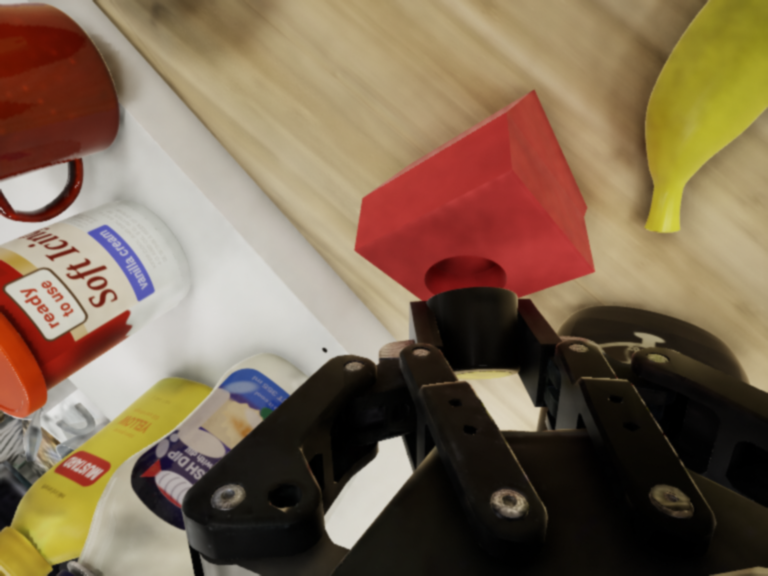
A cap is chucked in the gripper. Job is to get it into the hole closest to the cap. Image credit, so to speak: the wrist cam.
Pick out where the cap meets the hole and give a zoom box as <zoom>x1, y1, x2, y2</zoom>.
<zoom>390, 70, 730, 410</zoom>
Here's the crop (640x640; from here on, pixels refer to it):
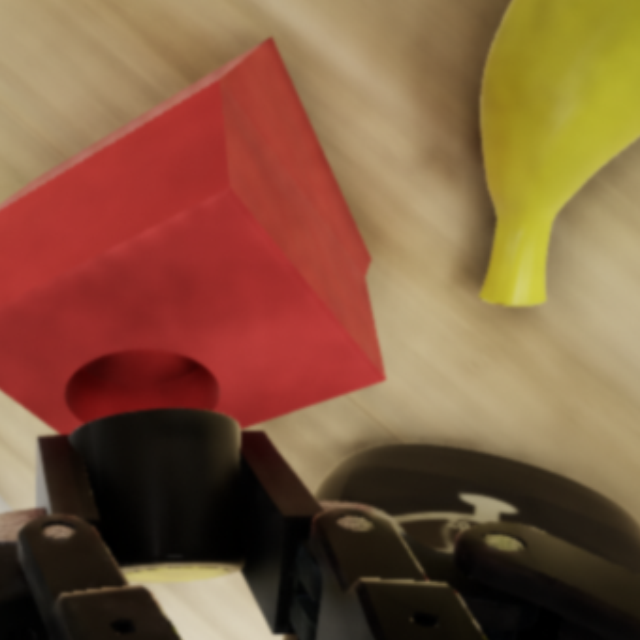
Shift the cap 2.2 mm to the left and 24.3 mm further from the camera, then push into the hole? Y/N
No. Tilt the cap's back end 4° to the left and 17° nearer to the camera, pivoting on its leading end. Then make that move, and slide it straight in.
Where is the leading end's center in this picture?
[152, 434]
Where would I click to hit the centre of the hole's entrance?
[141, 396]
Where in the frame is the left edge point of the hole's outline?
[65, 398]
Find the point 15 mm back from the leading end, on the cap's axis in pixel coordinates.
[159, 512]
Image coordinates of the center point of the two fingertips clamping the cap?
[146, 480]
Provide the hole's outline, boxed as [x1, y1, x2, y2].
[65, 349, 220, 437]
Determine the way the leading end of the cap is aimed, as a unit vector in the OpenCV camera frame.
[-0.03, -0.95, 0.32]
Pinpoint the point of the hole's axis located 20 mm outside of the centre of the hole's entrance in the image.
[142, 472]
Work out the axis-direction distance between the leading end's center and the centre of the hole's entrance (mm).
25.9
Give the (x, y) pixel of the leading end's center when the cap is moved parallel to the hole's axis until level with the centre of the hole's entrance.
[150, 328]
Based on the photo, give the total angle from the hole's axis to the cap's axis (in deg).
17
